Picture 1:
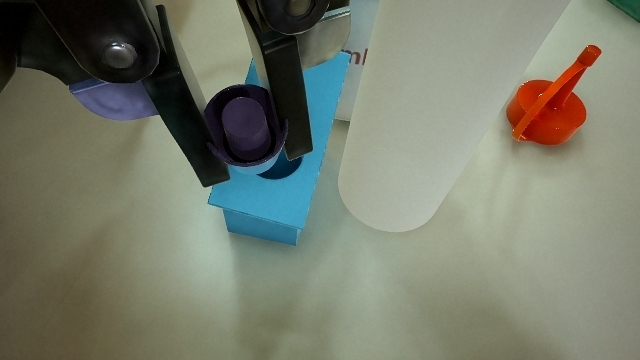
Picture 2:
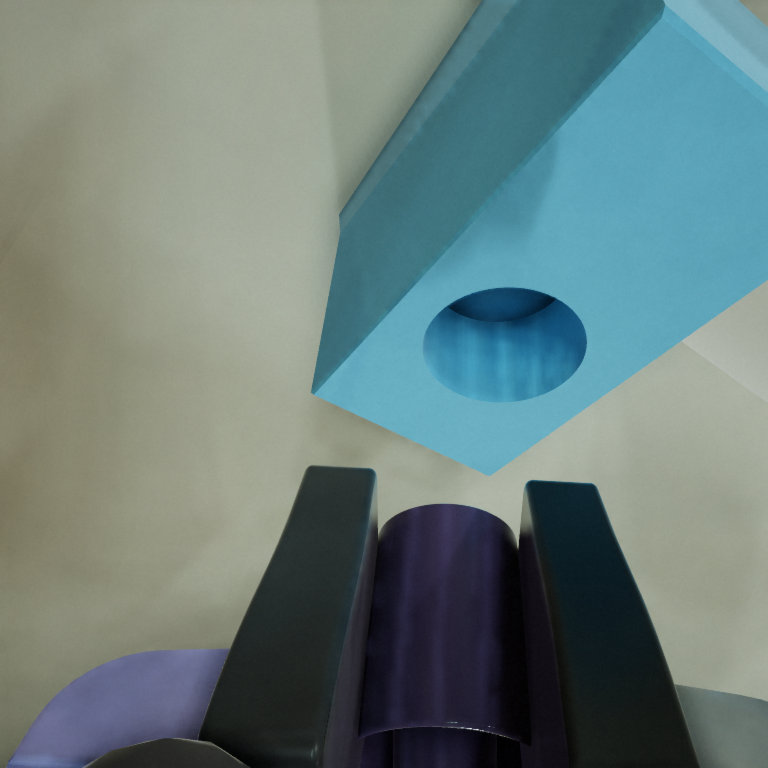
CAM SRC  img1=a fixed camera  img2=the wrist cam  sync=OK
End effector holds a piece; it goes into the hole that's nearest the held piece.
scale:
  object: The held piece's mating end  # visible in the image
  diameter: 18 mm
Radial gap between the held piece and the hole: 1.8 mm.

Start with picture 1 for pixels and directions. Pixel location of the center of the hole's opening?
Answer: (273, 148)
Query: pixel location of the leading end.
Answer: (251, 147)
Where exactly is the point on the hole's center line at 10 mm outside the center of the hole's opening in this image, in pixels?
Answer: (273, 142)
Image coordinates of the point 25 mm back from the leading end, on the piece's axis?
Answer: (244, 121)
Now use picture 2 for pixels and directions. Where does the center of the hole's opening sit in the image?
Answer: (503, 349)
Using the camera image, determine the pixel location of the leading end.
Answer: (446, 541)
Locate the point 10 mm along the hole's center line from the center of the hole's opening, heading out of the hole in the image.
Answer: (506, 406)
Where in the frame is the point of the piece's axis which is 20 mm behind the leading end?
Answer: (444, 728)
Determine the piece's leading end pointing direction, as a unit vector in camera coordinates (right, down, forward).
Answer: [0.07, -0.72, 0.69]
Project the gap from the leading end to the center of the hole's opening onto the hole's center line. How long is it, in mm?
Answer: 28 mm
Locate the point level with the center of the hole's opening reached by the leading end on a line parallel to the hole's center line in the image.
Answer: (449, 362)
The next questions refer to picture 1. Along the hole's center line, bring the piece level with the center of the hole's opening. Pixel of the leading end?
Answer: (256, 162)
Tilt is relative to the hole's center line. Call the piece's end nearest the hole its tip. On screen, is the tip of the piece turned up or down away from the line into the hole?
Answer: down
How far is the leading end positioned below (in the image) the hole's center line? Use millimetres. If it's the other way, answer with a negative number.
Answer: 5
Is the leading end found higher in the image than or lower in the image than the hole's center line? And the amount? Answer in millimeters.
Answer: Lower, 5 mm
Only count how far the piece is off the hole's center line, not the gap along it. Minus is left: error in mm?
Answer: -6 mm
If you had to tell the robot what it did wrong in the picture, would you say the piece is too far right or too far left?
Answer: I'd say it's too far left.
